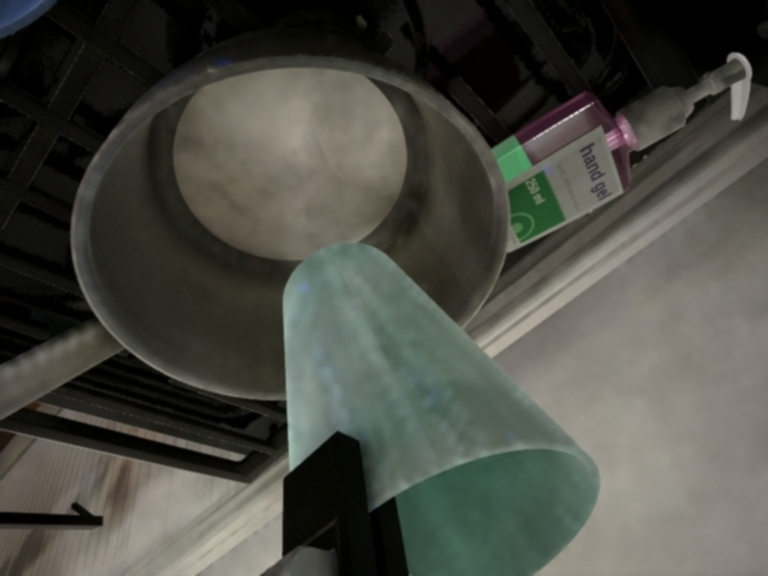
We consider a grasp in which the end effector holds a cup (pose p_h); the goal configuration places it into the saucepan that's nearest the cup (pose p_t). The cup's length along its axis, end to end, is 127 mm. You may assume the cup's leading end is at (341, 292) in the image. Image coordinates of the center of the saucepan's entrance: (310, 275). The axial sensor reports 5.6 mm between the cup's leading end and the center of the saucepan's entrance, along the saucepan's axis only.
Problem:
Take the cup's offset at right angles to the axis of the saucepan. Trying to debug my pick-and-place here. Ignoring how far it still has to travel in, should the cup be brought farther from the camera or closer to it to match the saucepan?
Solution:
Closer
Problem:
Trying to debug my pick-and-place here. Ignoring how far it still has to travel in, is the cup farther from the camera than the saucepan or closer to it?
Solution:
Farther
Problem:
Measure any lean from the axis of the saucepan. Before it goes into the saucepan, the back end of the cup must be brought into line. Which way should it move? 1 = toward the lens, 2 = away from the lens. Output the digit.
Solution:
2
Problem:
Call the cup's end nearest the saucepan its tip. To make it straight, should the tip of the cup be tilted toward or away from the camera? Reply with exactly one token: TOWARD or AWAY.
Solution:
TOWARD
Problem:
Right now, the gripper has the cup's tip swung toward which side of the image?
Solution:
Left
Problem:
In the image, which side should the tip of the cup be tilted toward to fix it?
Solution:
Right
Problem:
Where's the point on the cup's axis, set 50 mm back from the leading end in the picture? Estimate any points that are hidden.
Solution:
(373, 363)
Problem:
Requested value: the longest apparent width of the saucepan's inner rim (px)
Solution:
423 px
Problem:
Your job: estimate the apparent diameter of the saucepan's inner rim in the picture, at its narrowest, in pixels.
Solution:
329 px
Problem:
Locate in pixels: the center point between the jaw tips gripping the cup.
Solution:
(334, 465)
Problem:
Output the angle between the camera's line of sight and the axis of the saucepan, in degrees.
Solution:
41°
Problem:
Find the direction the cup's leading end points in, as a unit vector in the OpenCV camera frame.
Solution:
[-0.32, -0.55, 0.77]
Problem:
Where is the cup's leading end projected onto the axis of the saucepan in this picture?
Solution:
(311, 283)
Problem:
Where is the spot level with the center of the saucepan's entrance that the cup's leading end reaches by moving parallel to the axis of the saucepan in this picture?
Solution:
(340, 284)
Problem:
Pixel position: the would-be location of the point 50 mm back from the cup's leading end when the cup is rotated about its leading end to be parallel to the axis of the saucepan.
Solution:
(359, 376)
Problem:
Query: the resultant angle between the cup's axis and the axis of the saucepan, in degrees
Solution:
10°
